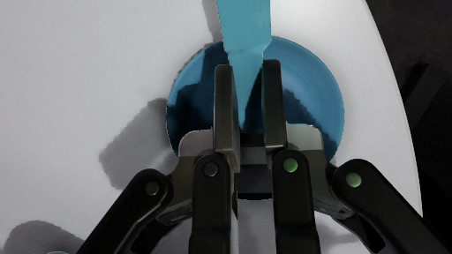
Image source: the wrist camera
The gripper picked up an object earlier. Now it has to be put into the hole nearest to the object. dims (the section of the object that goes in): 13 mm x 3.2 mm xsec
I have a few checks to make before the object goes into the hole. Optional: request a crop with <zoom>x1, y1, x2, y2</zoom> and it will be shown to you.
<zoom>170, 20, 310, 160</zoom>
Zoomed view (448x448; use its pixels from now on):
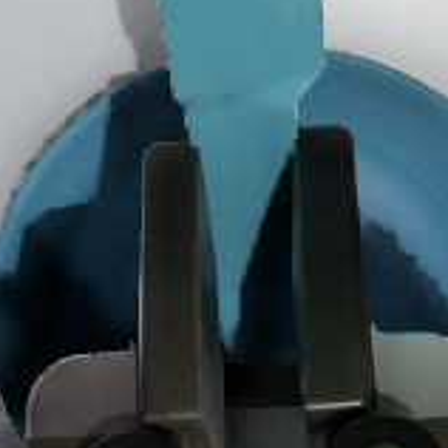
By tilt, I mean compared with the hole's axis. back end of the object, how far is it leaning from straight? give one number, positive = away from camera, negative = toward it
-4°
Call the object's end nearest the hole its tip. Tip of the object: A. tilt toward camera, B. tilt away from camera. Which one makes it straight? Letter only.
A
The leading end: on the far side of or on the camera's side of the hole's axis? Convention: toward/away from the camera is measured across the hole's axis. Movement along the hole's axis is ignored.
Camera's side
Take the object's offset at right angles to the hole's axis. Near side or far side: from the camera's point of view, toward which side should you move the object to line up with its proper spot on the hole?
Far side
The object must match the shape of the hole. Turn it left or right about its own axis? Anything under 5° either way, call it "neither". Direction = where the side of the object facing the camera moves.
neither
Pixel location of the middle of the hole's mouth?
(271, 384)
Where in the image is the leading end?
(270, 359)
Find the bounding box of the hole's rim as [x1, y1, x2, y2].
[210, 358, 331, 409]
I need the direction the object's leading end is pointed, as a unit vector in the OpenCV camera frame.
[0.13, 0.55, 0.82]
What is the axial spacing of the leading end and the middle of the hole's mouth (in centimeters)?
1.1 cm
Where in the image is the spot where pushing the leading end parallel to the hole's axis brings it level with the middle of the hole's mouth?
(276, 399)
